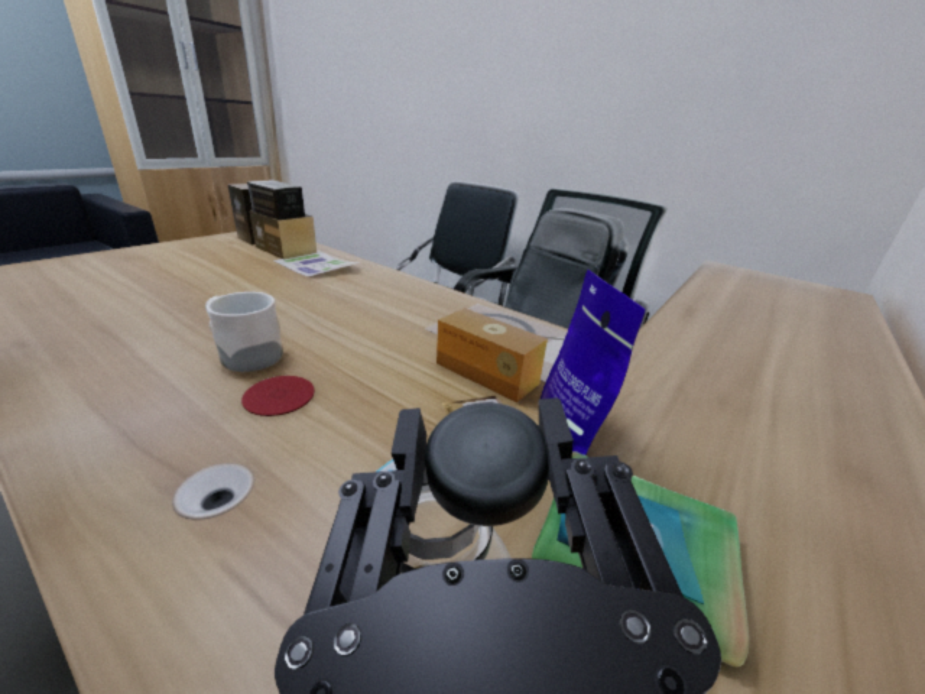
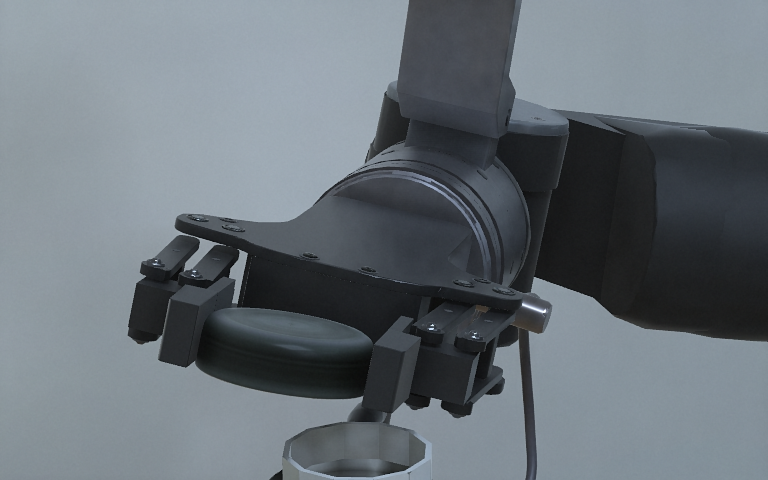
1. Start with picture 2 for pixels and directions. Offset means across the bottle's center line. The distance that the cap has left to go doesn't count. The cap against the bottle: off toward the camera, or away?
away
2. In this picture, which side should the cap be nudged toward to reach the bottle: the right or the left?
It should be nudged toward the right.
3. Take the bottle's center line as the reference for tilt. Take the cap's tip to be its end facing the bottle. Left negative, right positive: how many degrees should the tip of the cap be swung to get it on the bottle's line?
10°
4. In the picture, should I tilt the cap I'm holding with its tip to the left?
No
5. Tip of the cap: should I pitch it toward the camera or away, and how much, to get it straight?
Away, 11°
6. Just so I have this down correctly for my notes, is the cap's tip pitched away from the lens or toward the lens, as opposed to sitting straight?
Toward
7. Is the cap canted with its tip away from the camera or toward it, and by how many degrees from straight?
Tip toward the camera, 11°
